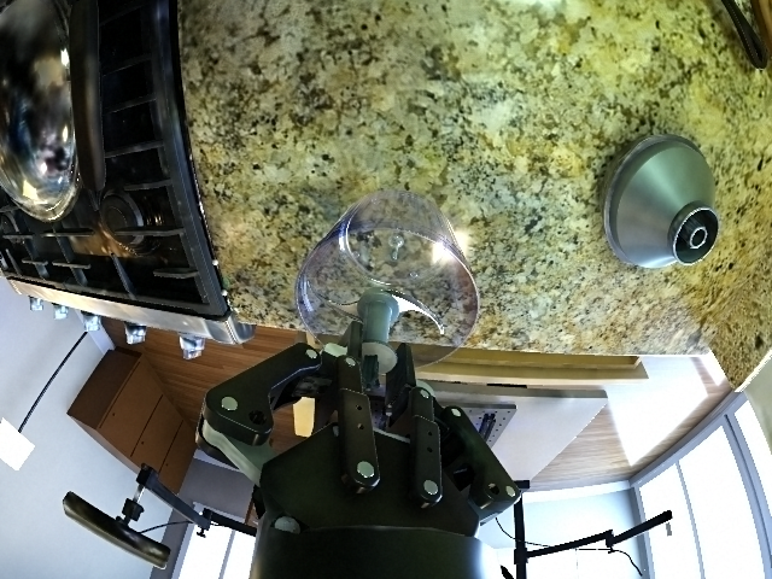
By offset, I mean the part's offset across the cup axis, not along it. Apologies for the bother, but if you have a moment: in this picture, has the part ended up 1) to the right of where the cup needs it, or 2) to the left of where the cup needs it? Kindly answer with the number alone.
2
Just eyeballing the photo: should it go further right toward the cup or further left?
It should go further right.
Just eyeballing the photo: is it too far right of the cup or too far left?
It's too far left.
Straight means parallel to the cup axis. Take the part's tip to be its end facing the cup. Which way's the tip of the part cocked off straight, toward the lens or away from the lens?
Away
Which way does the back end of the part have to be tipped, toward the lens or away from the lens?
Away from the lens
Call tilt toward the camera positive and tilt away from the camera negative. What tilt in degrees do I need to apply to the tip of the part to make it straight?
+6°
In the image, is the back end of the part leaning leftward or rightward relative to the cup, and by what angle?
Rightward, 3°
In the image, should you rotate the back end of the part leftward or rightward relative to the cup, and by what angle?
Leftward, 3°
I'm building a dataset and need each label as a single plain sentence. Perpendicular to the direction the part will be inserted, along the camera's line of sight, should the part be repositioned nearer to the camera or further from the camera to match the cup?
It should be repositioned further from the camera.
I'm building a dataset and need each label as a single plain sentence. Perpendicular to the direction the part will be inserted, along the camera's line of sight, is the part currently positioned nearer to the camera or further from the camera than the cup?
It is positioned nearer to the camera.
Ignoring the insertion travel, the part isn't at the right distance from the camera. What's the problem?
It's too close to the camera.
